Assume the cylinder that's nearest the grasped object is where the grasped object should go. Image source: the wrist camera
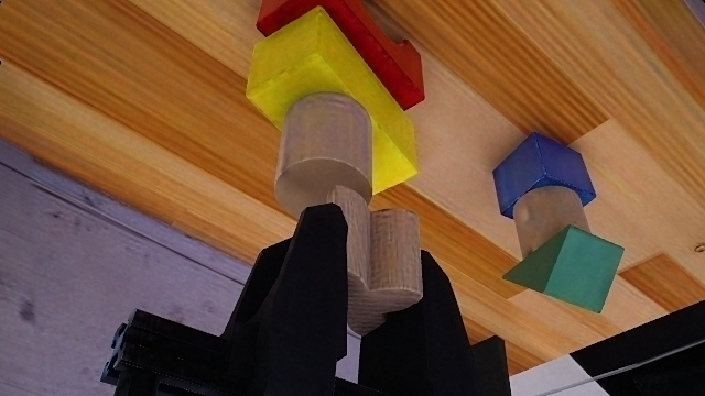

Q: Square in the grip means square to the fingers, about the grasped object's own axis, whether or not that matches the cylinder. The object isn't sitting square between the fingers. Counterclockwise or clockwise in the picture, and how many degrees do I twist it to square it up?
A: Clockwise, 11°
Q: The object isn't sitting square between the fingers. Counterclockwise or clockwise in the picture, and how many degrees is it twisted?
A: Counterclockwise, 11°
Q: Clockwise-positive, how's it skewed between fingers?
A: -11°
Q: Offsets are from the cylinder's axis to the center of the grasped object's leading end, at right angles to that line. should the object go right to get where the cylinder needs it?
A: no
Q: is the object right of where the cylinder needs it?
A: yes
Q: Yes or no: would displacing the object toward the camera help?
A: No
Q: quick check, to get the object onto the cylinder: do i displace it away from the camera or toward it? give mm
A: away from the camera, 4.5 mm
